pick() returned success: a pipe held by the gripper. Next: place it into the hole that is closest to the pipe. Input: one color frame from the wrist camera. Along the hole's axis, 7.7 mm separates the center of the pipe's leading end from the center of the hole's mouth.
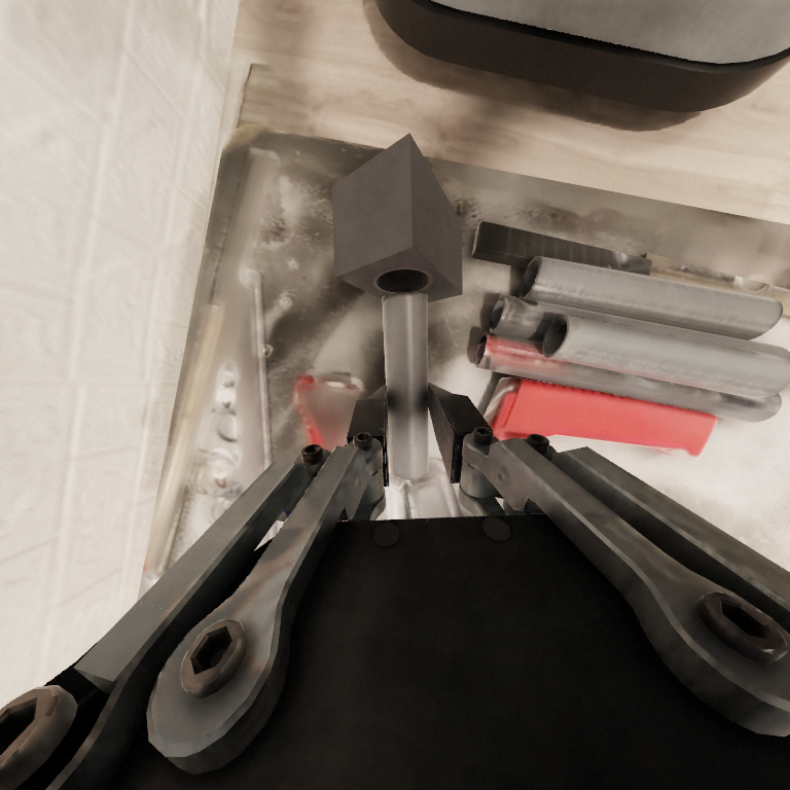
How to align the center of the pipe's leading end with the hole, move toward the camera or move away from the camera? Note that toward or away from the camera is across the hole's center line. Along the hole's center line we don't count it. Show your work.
Leading end at (404, 296), hole at (402, 282)
Gap along the axis ≈ 7.7 mm
Pushed straight in, it lands at (404, 280)
Its miss has a component of 1.7 px toward the camera
Scale that way ≈ 0.91 px/mm
Offset = 1.7 / 0.91 = 1.9 mm
Final answer: Away
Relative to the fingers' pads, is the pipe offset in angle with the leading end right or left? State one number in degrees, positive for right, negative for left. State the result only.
0
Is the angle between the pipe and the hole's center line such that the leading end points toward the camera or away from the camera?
Toward
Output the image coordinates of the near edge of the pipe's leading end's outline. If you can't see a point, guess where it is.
(404, 292)
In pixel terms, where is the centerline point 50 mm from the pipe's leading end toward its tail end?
(407, 397)
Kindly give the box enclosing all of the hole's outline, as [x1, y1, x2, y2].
[376, 269, 429, 292]
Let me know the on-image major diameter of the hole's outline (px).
53 px
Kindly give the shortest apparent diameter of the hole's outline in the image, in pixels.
23 px
